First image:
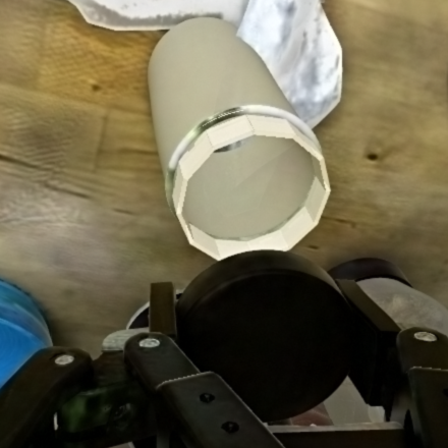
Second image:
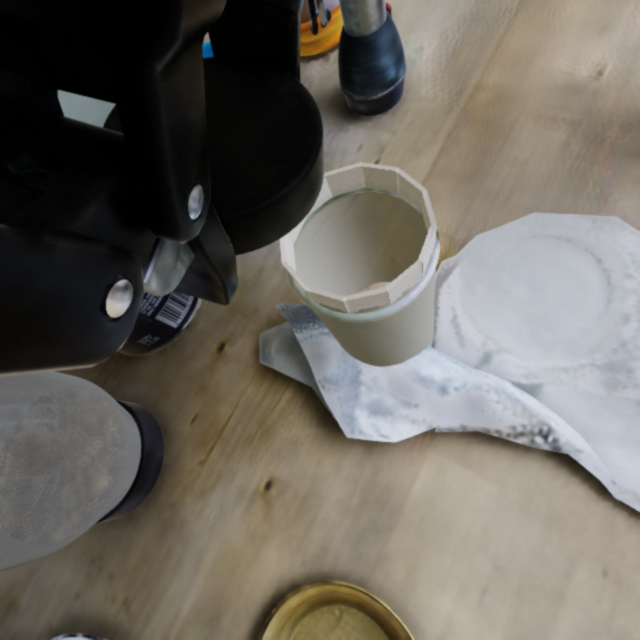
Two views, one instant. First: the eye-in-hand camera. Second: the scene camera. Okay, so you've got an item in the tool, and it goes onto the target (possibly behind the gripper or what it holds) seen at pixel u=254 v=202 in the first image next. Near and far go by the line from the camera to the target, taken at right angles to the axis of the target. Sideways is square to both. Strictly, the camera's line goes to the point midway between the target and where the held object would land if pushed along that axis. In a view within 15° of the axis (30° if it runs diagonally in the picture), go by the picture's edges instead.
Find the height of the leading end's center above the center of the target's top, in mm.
21 mm

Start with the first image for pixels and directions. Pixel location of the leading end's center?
[258, 327]

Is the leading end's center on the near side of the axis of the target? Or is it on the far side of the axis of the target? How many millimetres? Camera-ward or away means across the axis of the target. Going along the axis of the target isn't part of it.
far side, 27 mm

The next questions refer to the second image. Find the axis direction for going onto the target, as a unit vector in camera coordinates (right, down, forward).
[0.26, 0.33, 0.91]

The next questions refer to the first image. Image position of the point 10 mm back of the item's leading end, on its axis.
[264, 346]

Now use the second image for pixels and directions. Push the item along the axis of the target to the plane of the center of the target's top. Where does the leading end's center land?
[260, 219]

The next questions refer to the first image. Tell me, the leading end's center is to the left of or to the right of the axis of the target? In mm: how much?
left, 12 mm

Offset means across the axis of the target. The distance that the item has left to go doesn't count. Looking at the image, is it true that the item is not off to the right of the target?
Yes

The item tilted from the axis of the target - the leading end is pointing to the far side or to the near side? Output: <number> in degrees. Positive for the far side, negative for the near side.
14

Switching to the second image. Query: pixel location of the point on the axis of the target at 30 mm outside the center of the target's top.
[325, 144]

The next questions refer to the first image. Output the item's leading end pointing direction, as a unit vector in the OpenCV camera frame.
[-0.07, -0.44, 0.90]

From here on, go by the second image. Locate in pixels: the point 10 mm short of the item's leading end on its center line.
[214, 140]

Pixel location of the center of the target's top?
[352, 227]

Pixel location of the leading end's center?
[226, 172]

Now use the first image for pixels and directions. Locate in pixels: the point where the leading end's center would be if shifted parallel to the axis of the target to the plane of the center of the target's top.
[242, 281]

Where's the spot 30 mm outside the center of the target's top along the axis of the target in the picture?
[283, 268]

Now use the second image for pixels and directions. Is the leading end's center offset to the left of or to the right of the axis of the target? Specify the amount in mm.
left, 23 mm
